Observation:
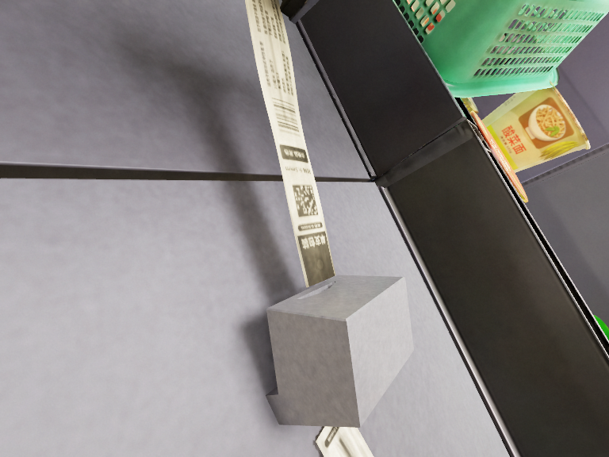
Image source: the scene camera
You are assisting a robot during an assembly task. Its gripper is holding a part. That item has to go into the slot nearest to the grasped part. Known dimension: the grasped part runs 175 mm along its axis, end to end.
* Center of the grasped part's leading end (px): (323, 280)
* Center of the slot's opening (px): (321, 289)
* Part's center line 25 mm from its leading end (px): (313, 232)
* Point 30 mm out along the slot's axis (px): (313, 229)
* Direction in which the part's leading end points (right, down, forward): [0.20, 0.98, -0.04]
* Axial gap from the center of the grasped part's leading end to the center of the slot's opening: 3.3 mm
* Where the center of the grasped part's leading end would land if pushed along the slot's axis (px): (323, 287)
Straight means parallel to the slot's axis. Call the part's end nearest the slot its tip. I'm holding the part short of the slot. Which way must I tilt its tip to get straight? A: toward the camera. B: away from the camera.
B
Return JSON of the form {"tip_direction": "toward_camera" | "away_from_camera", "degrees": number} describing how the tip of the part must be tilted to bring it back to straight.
{"tip_direction": "away_from_camera", "degrees": 5}
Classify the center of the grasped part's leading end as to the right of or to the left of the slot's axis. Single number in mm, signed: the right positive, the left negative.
1.3
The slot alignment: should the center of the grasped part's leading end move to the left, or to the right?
Left
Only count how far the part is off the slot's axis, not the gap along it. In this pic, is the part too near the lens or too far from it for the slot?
Too far
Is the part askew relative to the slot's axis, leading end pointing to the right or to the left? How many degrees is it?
Right, 4°
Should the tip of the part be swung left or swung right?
It should be swung left.
